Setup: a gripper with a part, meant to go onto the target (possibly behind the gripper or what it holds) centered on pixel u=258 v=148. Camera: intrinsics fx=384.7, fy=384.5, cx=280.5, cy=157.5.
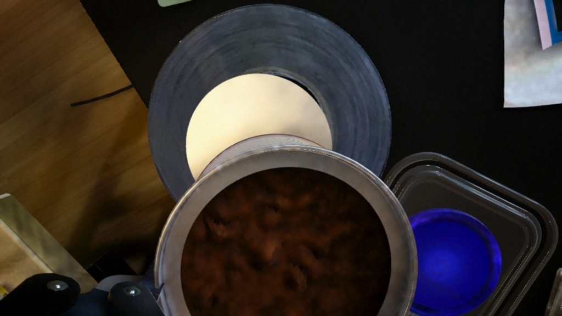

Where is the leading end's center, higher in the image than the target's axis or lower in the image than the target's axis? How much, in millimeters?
Lower, 34.2 mm
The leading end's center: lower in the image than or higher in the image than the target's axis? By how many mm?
Lower, 34.2 mm
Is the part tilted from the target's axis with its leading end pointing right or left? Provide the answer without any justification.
Left
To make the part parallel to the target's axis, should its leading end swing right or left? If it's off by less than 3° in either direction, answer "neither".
Right
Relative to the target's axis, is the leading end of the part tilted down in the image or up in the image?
Down
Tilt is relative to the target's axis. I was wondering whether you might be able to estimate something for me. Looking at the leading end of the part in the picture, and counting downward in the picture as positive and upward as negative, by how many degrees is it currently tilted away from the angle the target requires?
+3°
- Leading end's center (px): (275, 221)
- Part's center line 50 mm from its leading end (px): (286, 263)
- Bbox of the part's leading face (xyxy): [186, 134, 361, 304]
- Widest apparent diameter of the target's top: 148 px
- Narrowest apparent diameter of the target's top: 143 px
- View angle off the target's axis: 11°
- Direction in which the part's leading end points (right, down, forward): [-0.09, -0.13, 0.99]
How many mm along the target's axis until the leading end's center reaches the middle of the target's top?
Can't tell exactly from nearly end-on: roughly 0 to 10 mm. A side view would help.
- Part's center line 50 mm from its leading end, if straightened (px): (265, 269)
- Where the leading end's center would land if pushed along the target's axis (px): (277, 216)
